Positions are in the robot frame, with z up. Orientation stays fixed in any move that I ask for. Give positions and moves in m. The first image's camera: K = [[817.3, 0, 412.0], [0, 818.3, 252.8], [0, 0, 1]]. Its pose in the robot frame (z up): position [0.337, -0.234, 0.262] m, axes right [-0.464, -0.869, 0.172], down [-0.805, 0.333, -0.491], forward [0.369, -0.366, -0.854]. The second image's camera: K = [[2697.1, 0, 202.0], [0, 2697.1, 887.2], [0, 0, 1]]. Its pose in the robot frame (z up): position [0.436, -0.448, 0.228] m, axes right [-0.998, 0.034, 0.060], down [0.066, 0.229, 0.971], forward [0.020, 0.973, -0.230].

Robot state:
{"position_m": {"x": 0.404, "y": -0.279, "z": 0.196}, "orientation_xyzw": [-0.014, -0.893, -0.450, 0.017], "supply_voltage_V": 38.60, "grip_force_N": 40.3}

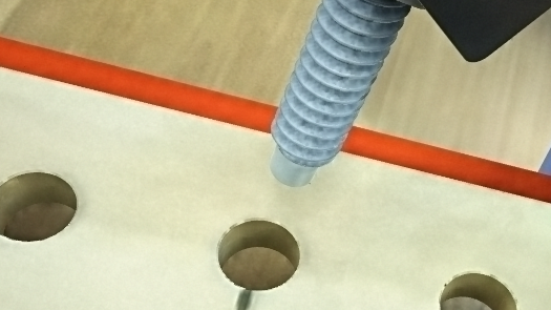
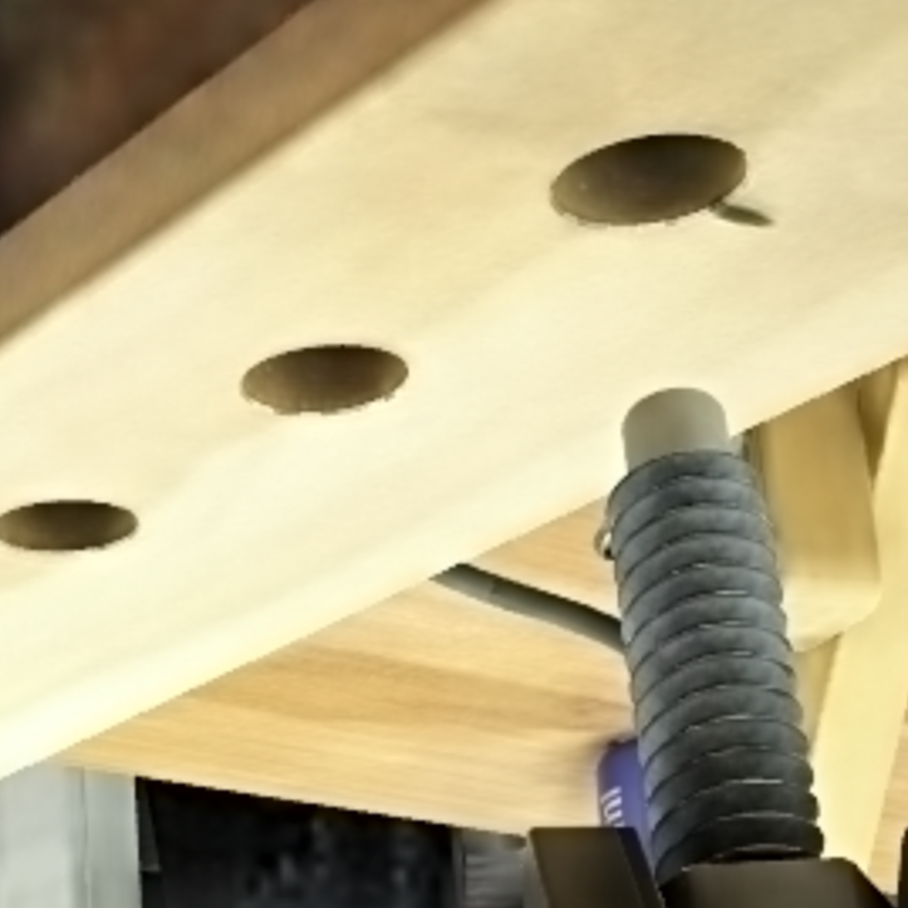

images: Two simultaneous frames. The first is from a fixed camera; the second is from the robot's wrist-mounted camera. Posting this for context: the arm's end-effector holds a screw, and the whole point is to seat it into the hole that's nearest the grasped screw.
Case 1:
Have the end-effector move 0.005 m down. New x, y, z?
{"x": 0.404, "y": -0.279, "z": 0.191}
